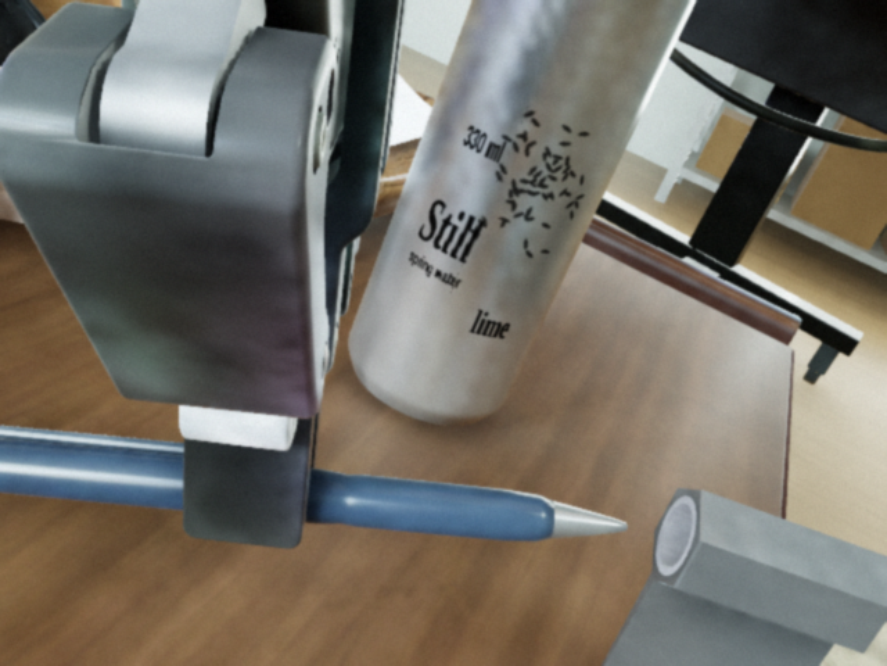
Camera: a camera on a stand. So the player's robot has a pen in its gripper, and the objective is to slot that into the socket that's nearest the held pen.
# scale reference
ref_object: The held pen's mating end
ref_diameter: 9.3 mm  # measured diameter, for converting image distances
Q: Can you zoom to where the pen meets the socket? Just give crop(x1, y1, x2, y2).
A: crop(430, 406, 690, 666)
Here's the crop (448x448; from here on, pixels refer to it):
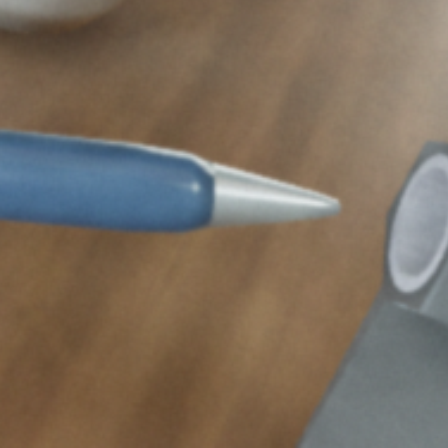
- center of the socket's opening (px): (422, 222)
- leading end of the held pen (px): (341, 208)
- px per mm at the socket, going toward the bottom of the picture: 9.0
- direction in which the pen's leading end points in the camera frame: [0.99, 0.11, 0.04]
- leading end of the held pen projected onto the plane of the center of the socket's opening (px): (416, 235)
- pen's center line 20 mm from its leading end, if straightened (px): (176, 150)
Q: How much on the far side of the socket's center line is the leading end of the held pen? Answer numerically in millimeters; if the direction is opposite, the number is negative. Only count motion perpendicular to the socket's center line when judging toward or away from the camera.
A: 1
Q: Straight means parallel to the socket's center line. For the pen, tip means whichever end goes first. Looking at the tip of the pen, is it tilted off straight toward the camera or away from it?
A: Toward
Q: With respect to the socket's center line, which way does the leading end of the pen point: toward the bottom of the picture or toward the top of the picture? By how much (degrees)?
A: 14° up
